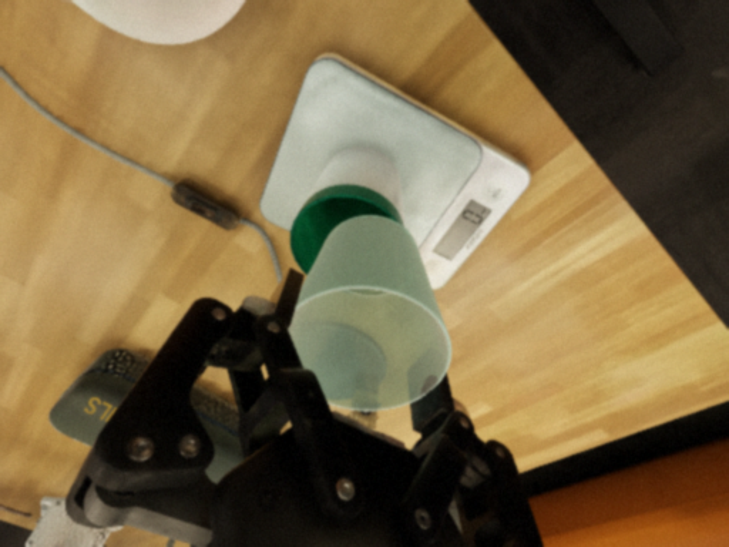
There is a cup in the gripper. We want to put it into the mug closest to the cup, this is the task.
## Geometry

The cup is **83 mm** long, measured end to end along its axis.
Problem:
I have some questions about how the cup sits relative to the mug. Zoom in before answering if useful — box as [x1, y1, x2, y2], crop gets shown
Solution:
[270, 160, 520, 410]
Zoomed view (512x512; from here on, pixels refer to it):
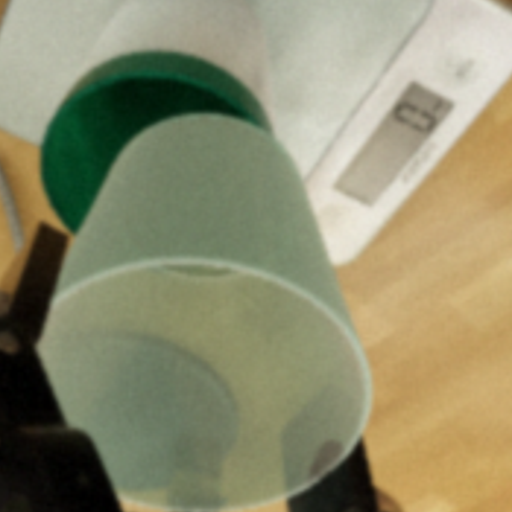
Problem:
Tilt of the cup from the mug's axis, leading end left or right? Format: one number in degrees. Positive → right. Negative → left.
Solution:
-1
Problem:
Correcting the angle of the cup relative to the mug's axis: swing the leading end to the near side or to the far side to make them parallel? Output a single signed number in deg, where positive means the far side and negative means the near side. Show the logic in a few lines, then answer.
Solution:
If it were straight, the cup would be seen about 35° from end-on
It's seen about 32° from end-on
Its back end leans 35 - 32 = 3° to the near side, so its leading end points to the far side
Answer: -3
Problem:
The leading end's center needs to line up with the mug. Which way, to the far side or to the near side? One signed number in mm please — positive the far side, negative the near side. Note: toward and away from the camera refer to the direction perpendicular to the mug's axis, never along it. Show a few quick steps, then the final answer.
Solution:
Leading end at (205, 200), mug at (157, 181)
Gap along the axis ≈ 9.3 mm
Pushed straight in, it lands at (208, 183)
Its miss has a component of 7.5 px to the near side
Scale that way ≈ 2.67 px/mm
Offset = 7.5 / 2.67 = 2.8 mm
Answer: 2.8
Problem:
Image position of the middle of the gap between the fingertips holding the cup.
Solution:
(186, 317)
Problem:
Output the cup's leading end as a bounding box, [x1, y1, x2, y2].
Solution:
[109, 111, 304, 277]
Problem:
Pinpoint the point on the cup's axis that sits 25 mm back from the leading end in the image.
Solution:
(201, 247)
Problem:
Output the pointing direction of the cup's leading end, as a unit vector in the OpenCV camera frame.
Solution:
[0.06, -0.56, 0.83]
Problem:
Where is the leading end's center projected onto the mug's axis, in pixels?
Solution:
(153, 198)
